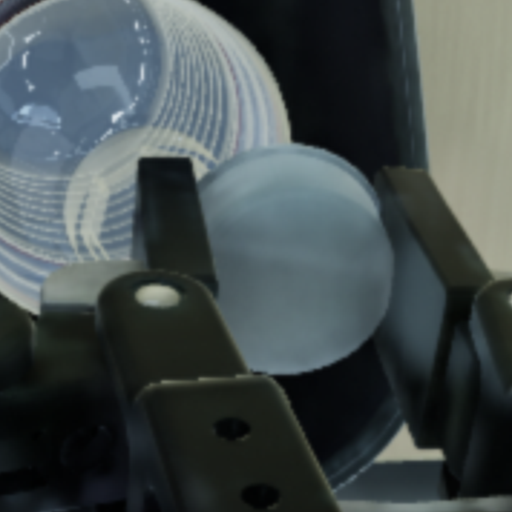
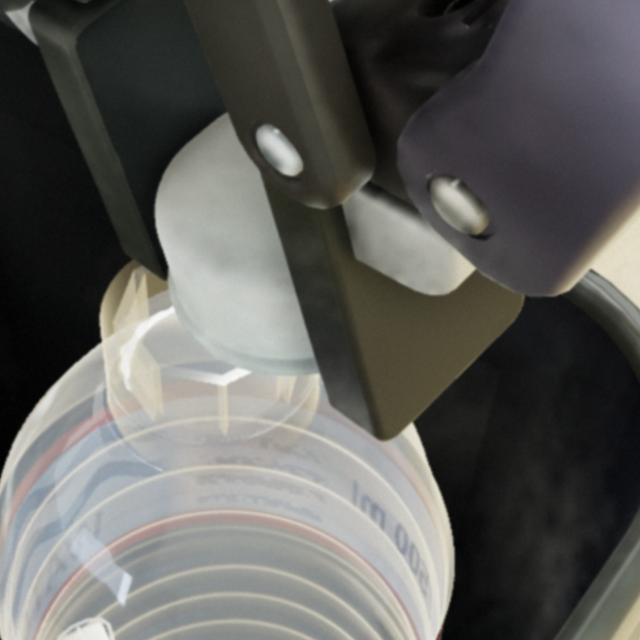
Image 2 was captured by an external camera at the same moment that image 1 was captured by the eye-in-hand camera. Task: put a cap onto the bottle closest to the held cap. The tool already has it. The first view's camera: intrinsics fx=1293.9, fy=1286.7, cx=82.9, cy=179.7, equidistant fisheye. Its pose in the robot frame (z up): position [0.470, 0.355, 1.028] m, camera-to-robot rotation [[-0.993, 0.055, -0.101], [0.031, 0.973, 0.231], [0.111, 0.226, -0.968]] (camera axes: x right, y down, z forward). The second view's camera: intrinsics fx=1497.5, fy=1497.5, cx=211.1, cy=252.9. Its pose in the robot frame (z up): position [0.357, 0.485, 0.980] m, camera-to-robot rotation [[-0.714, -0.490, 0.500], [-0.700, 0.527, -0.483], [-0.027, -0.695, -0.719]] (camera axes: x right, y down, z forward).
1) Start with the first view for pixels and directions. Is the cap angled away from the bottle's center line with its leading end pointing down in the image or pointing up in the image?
Up
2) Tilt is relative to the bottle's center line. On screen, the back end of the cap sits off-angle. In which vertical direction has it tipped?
Down
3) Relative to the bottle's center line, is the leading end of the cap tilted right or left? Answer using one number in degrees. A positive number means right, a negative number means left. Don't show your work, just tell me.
6.0
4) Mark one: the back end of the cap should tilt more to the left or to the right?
right
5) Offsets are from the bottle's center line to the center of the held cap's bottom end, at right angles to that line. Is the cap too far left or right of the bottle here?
right
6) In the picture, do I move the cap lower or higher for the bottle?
Move it lower in the picture.
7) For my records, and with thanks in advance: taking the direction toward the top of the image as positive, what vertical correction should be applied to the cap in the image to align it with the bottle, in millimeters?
-2.3 mm
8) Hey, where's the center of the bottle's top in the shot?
(163, 232)
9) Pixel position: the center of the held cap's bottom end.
(279, 244)
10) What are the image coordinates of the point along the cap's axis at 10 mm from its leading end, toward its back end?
(290, 278)
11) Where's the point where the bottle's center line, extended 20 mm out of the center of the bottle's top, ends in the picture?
(189, 273)
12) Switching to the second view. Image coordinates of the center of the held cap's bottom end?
(307, 262)
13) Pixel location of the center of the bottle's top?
(209, 310)
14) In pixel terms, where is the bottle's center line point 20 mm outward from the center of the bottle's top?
(204, 183)
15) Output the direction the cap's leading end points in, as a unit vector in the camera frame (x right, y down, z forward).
[0.22, 0.64, 0.73]
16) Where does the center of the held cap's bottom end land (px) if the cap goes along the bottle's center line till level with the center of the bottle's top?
(305, 361)
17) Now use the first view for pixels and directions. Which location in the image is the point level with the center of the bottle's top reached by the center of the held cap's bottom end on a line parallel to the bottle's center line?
(251, 214)
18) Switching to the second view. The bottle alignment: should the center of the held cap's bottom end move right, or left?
Left
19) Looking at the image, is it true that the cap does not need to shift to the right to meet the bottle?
Yes
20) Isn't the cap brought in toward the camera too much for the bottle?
Yes
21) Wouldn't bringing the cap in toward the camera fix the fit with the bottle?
No
